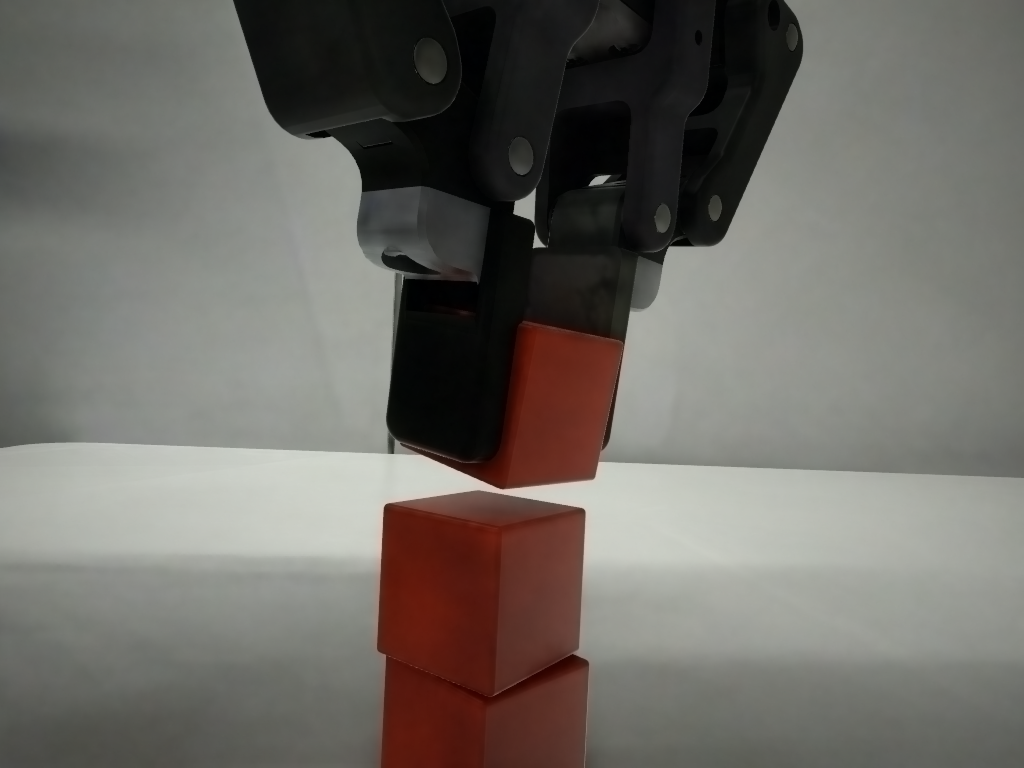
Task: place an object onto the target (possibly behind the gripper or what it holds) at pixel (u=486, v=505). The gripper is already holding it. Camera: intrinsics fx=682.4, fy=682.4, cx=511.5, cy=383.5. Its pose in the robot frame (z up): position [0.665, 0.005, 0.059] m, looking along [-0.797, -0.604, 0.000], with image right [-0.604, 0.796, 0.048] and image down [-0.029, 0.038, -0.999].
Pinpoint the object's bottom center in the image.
(497, 463)
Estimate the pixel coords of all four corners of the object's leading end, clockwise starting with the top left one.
(396, 445), (494, 443), (596, 481), (501, 491)
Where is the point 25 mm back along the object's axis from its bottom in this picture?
(525, 325)
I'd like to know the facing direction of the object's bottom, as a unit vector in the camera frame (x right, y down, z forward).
[-0.19, 0.98, 0.11]
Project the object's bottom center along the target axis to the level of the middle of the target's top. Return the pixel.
(495, 503)
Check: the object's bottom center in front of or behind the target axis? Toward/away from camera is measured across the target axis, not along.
Behind
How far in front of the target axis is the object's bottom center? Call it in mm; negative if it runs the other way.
-2.5
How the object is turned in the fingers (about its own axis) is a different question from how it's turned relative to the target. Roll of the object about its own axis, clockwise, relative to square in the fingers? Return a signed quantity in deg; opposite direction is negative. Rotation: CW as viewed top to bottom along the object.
-2.2
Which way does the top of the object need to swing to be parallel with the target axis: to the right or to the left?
Left
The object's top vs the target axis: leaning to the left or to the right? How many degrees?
Right, 8.1°
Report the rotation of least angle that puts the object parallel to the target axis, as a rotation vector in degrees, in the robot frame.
[10, 0, 0]
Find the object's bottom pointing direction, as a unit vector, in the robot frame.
[0.00, -0.18, -0.98]
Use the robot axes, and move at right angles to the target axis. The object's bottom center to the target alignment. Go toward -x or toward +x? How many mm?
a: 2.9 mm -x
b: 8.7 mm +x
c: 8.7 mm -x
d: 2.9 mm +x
d
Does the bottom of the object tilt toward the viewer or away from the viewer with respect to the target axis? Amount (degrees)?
Away, 6.3°
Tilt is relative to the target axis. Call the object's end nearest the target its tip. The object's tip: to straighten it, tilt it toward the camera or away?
Toward, by 6.3°.
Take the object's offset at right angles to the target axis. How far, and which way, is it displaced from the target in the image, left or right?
1.6 mm right
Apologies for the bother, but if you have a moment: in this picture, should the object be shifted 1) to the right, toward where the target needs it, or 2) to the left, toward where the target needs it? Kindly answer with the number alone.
2
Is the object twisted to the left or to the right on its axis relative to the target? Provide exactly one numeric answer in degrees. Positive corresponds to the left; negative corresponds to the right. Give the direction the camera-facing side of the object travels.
4.0
